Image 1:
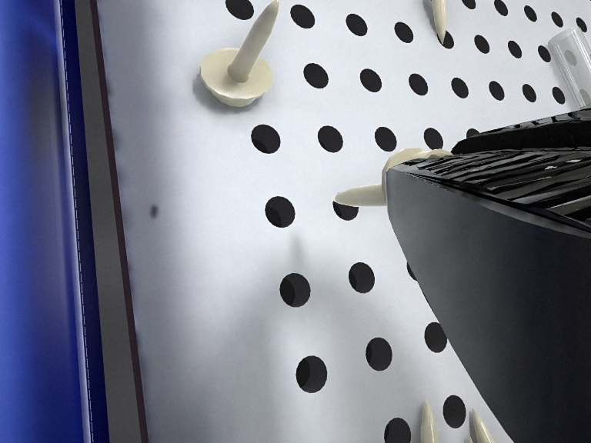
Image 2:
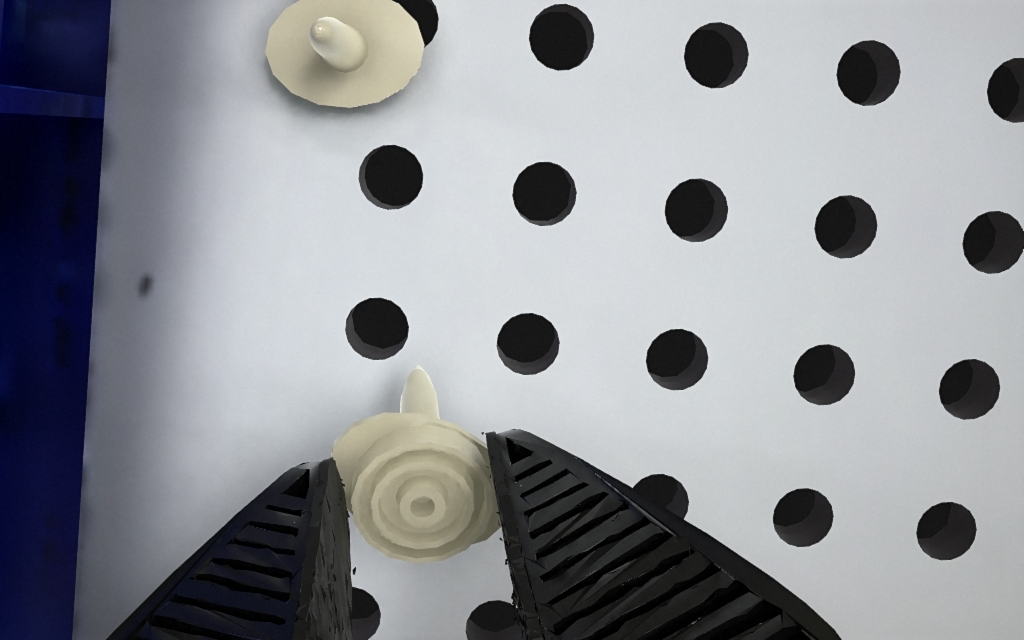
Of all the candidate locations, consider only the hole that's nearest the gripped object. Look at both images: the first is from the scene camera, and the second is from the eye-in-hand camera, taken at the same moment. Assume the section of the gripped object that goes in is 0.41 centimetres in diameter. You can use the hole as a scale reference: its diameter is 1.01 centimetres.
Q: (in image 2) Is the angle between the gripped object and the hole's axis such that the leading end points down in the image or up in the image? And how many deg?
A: Up, 15.4°

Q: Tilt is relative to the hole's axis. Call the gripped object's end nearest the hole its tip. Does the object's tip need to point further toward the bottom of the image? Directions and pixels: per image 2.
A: Yes

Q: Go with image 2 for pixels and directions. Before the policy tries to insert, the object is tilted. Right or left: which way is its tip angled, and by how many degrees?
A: Left, 3.1 degrees

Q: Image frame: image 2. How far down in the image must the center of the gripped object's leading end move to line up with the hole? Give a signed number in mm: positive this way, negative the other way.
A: -3

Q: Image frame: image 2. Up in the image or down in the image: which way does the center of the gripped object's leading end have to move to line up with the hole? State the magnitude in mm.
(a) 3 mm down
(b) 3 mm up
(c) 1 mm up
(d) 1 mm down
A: b

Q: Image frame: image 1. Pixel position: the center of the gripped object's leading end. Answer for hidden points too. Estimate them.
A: (329, 199)

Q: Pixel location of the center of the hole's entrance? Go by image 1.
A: (280, 211)

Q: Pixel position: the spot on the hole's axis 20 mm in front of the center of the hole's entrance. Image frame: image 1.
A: (309, 191)

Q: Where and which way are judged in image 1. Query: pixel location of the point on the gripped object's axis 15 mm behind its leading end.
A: (365, 196)

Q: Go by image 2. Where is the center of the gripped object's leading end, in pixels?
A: (417, 364)

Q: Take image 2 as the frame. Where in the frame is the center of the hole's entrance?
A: (377, 328)

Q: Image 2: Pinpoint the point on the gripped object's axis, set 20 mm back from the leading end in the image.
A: (420, 430)

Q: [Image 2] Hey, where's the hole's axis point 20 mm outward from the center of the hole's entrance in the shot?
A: (366, 350)

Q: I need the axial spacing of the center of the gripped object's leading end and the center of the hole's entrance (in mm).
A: 17 mm

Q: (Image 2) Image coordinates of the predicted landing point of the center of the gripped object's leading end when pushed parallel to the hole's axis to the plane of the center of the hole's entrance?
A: (422, 344)

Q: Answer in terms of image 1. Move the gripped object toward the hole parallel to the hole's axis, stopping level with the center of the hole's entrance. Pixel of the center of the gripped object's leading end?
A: (302, 215)
